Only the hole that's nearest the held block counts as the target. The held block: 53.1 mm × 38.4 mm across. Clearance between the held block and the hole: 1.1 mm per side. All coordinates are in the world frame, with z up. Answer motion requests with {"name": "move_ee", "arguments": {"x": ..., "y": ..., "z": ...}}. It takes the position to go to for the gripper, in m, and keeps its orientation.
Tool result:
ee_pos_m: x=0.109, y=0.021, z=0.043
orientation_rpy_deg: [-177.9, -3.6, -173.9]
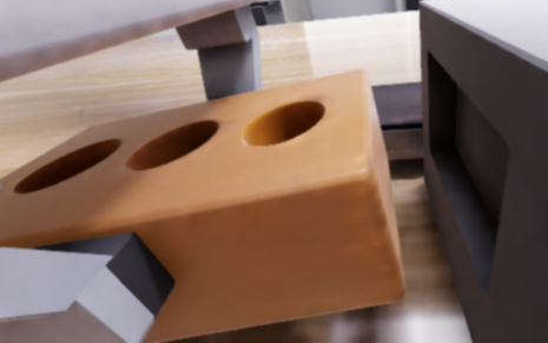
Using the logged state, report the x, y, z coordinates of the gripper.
x=0.109, y=0.021, z=0.043
